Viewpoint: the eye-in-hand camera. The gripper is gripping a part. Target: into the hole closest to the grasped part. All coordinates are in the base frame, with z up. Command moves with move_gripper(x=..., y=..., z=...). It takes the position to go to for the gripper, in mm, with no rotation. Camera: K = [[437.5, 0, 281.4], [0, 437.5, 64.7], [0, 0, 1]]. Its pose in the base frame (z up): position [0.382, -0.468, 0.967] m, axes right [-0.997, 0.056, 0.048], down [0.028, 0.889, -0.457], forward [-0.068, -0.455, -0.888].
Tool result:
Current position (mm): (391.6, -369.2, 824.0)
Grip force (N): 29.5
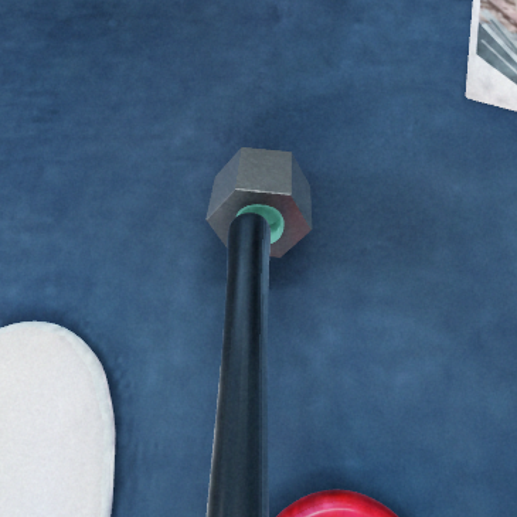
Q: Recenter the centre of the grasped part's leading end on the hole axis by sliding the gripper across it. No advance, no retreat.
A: move_gripper(x=387.6, y=-365.6, z=819.3)

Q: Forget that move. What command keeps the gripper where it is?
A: move_gripper(x=391.6, y=-369.2, z=824.0)
